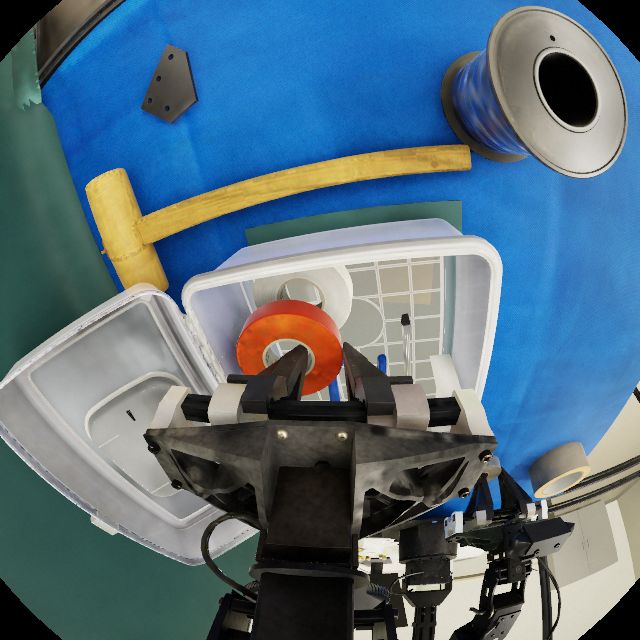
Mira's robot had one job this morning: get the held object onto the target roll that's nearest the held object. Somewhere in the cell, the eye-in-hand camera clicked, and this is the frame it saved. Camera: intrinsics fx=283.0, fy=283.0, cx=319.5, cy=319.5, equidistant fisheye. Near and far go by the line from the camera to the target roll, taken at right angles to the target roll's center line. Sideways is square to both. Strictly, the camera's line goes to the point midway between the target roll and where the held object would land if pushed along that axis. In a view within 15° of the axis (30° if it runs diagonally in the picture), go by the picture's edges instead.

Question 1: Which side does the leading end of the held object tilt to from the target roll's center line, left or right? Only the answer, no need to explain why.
Left

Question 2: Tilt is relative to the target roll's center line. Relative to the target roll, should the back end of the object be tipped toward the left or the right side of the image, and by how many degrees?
Toward the left side, 8 degrees

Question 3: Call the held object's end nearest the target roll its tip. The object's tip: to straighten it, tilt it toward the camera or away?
Toward, by 6°.

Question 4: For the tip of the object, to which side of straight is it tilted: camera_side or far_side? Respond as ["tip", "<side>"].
["tip", "far_side"]

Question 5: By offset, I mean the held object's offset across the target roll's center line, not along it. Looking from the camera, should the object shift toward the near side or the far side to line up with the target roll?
Near side

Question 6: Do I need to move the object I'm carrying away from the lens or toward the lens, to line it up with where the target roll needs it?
I need to move it toward the lens.
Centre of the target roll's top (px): (300, 300)
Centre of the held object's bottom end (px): (290, 343)
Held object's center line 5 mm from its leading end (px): (290, 348)
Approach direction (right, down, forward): [0.16, -0.55, 0.82]
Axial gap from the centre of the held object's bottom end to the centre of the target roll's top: 17.7 mm
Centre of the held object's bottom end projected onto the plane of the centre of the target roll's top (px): (296, 329)
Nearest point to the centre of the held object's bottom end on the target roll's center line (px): (295, 313)
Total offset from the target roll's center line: 27.2 mm
